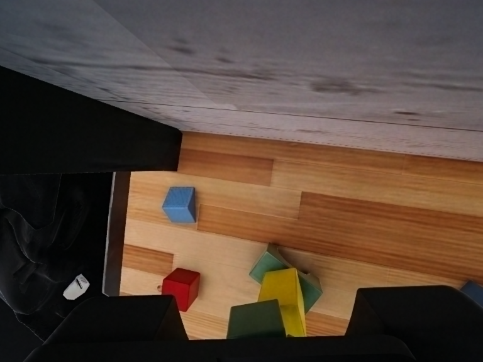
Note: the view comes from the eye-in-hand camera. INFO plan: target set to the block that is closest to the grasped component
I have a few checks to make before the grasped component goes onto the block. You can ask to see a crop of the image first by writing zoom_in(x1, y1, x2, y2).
zoom_in(180, 192, 350, 362)
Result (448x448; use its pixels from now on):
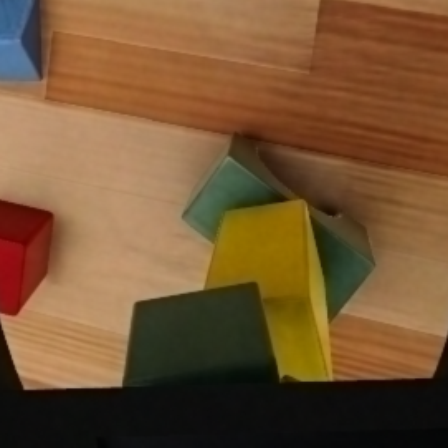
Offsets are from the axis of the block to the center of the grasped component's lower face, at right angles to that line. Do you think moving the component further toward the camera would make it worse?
Yes
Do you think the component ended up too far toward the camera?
Yes
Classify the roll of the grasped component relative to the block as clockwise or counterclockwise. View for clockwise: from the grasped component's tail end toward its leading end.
Clockwise
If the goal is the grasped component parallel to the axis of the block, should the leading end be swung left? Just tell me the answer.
No
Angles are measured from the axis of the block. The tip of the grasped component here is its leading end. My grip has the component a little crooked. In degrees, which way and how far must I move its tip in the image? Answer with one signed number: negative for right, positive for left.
-10°
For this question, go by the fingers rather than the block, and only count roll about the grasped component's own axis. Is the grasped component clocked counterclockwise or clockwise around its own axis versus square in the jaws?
Counterclockwise
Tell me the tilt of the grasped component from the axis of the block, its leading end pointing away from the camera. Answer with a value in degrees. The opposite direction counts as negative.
3
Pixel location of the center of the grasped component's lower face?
[206, 350]
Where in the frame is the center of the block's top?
[264, 358]
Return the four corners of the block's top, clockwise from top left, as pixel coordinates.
[196, 308], [309, 295], [335, 409], [222, 418]
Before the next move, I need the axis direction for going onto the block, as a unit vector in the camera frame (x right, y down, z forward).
[0.21, -0.05, 0.98]
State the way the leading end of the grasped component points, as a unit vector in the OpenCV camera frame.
[0.03, -0.02, 1.00]
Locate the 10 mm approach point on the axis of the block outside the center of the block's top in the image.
[262, 385]
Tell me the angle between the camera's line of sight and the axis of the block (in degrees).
34
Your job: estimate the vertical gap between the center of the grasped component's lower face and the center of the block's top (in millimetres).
14.4
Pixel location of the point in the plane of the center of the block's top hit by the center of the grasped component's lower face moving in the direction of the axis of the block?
[214, 314]
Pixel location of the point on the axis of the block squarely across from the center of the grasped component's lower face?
[261, 399]
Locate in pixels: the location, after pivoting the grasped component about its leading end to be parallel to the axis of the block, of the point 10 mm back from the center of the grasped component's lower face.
[200, 380]
